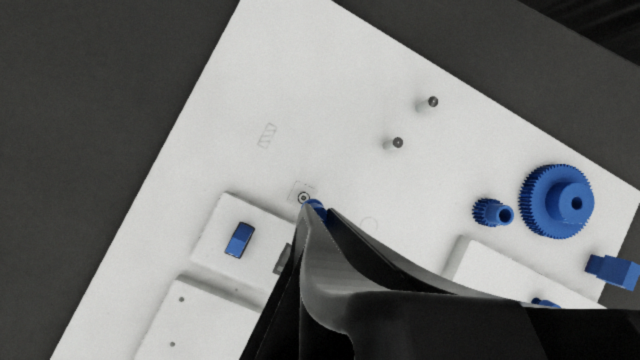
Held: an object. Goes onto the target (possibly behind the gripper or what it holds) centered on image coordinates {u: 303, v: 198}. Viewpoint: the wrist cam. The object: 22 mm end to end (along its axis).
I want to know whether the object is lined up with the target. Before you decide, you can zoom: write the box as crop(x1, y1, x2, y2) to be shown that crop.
crop(260, 160, 360, 260)
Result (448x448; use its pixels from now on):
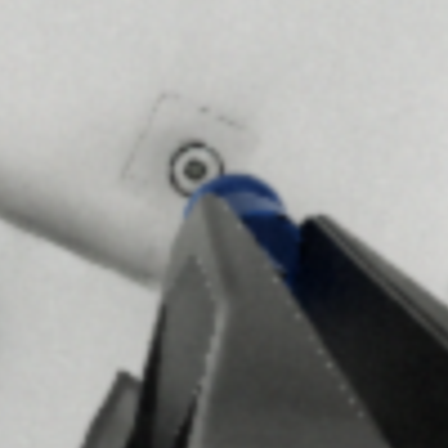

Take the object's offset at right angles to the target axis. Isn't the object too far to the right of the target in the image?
Yes

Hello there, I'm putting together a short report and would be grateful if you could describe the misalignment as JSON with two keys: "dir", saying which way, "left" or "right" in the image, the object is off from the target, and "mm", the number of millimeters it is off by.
{"dir": "right", "mm": 3.7}

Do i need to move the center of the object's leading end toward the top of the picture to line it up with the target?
yes

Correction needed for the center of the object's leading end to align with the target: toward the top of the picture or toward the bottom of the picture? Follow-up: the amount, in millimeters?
5.4 mm up
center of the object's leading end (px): [232, 221]
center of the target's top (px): [196, 171]
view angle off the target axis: 7°
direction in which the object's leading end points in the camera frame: [-0.25, -0.22, 0.94]
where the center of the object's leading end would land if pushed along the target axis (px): [221, 207]
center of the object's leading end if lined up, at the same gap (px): [205, 182]
